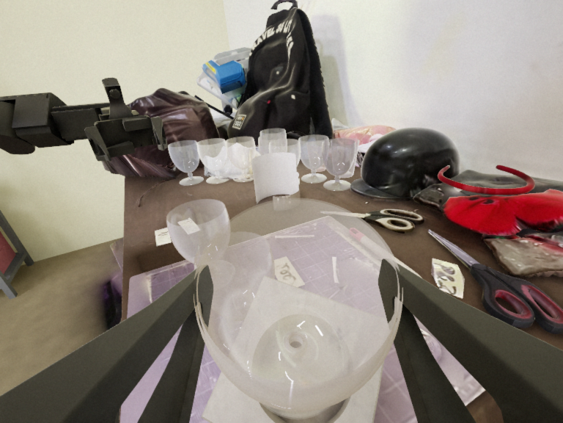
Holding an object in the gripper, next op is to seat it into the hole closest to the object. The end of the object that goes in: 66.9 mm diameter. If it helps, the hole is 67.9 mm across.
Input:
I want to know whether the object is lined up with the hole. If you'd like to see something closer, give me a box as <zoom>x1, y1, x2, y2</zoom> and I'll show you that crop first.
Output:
<zoom>180, 213, 390, 423</zoom>
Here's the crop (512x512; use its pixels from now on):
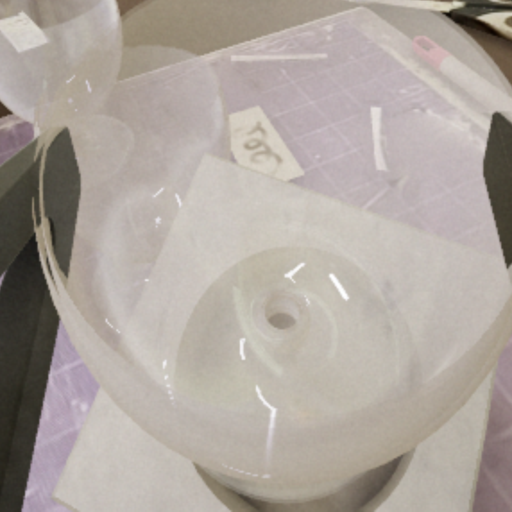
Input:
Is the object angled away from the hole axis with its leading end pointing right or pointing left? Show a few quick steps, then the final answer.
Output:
Leading end at (281, 343)
50 mm back along its center line: (282, 275)
If it were straight, that would be at (263, 316)
The difference has a component of 20.0 px right
At about 4.86 px/mm, that's 20.0 / 4.86 = 4.1 mm
Its back end leans asin(4.1 / 50) = 5° that way, so its leading end points left
So: left
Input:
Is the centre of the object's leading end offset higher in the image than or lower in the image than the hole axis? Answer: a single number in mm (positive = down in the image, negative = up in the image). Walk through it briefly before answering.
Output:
Leading end at (281, 343), hole at (296, 376)
Gap along the axis ≈ 11.3 mm
Pushed straight in, it lands at (284, 348)
Its miss has a component of 28.0 px up in the image
Scale that way ≈ 4.15 px/mm
Offset = 28.0 / 4.15 = 6.7 mm
So: -6.7
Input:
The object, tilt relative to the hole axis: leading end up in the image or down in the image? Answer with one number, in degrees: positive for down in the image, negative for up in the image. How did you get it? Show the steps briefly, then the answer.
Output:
Leading end at (281, 343)
50 mm back along its center line: (282, 275)
If it were straight, that would be at (263, 316)
The difference has a component of 41.3 px up in the image
At about 5.31 px/mm, that's 41.3 / 5.31 = 7.8 mm
Its back end leans asin(7.8 / 50) = 9° that way, so its leading end points down in the image
So: 9
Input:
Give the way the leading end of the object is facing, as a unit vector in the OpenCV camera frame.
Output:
[0.04, 0.68, 0.73]
